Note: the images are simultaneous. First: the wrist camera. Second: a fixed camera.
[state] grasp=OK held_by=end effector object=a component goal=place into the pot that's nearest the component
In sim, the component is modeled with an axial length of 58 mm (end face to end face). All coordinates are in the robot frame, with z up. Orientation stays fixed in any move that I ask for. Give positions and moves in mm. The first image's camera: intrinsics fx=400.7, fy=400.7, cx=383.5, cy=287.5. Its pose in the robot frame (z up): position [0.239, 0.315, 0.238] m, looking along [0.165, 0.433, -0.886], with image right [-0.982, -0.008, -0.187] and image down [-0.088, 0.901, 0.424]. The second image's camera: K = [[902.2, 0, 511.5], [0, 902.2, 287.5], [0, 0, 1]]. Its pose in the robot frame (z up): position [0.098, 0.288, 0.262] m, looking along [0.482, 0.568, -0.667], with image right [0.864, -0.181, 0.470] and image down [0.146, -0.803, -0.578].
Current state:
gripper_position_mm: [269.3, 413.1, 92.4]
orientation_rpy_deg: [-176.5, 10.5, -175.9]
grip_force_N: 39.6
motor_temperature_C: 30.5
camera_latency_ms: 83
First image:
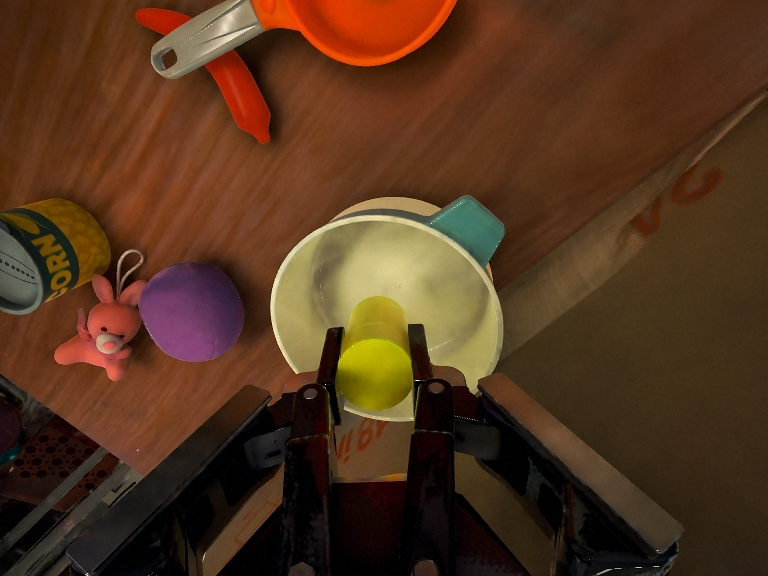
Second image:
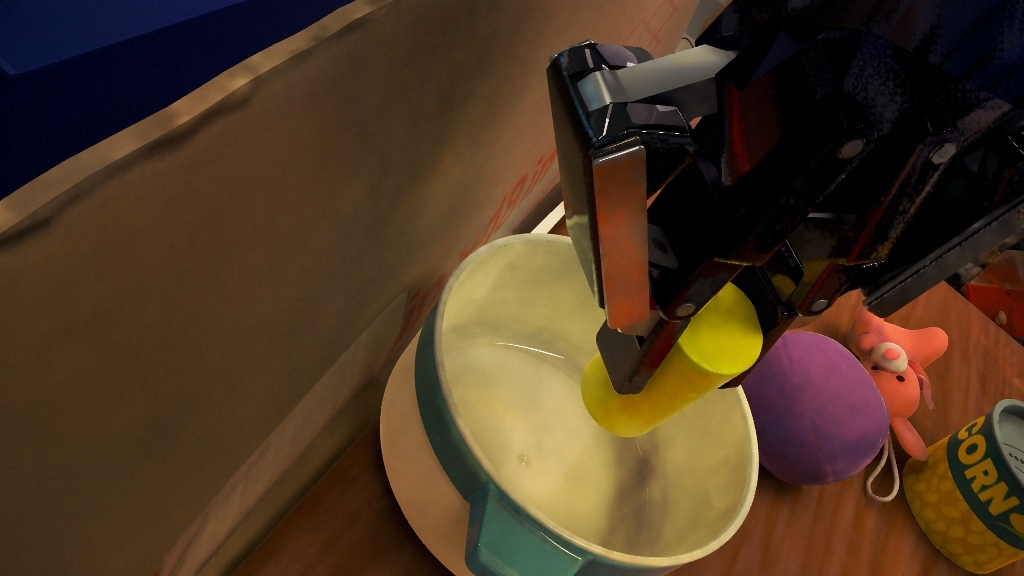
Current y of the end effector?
413.1
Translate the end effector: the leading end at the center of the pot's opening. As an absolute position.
[268.6, 420.2, 88.3]
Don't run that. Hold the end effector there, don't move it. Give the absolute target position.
[269.3, 413.1, 92.4]
